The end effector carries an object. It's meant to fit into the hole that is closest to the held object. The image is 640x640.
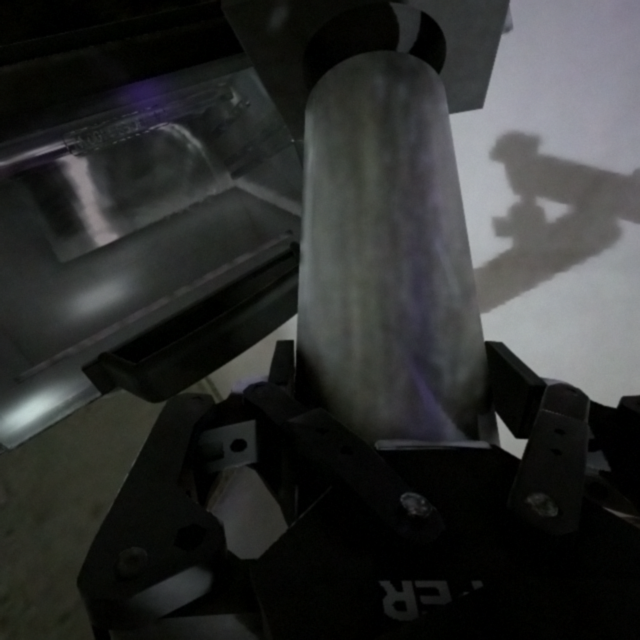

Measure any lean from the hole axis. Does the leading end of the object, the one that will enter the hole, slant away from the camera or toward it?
away
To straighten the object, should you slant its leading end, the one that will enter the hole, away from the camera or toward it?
toward
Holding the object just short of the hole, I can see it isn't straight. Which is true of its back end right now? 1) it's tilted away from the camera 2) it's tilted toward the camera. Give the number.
2
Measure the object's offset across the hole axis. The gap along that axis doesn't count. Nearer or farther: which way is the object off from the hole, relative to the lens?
Farther
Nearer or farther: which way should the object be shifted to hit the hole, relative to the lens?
Nearer
